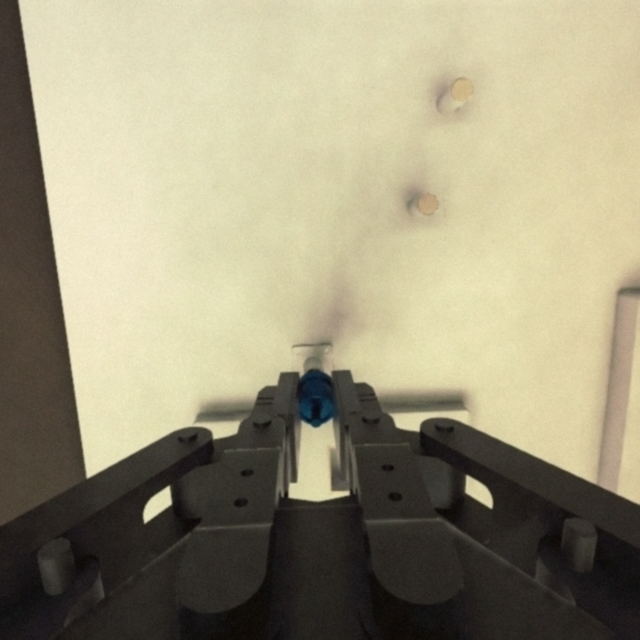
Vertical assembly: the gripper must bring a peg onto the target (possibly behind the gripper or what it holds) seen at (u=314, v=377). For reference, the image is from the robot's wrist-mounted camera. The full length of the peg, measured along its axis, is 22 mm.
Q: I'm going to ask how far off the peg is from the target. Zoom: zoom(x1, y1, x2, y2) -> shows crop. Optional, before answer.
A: zoom(270, 340, 370, 440)
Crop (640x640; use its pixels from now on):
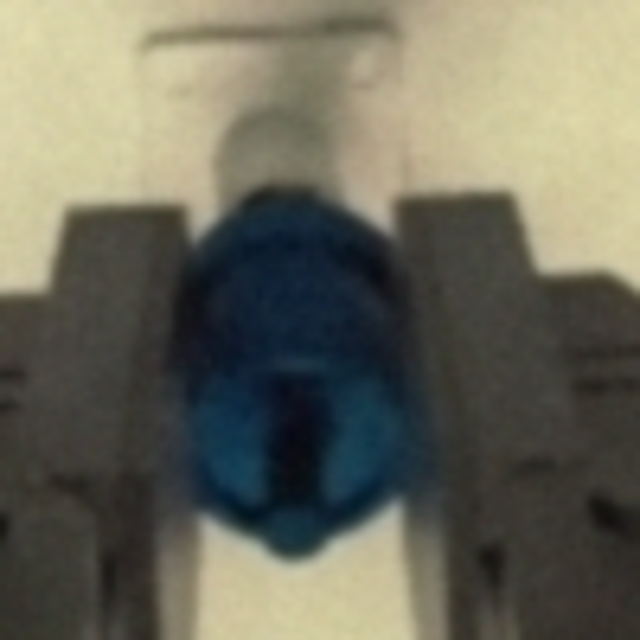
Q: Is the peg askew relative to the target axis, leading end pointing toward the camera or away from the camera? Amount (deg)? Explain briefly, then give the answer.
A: If it were straight, the peg would be seen about 20° from end-on
It's seen about 36° from end-on
Its tail end leans 36 - 20 = 16° away from the camera, so its leading end points toward the camera
So: 16° toward
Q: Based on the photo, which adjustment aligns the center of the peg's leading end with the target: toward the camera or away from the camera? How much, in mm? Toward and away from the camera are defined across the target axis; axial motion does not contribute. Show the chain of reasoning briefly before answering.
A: Leading end at [294, 290], target at [286, 242]
Gap along the axis ≈ 3.1 mm
Pushed straight on, it lands at [293, 273]
Its miss has a component of 31.0 px away from the camera
Scale that way ≈ 15.76 px/mm
Offset = 31.0 / 15.76 = 2.0 mm
So: 2.0 mm toward
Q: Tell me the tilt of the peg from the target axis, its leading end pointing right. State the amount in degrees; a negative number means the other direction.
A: 3
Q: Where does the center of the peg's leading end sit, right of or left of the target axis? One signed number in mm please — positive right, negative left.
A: 0.2
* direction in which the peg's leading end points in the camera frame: [-0.02, -0.46, 0.89]
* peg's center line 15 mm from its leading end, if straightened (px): [304, 384]
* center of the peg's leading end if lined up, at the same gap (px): [288, 259]
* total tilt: 16°
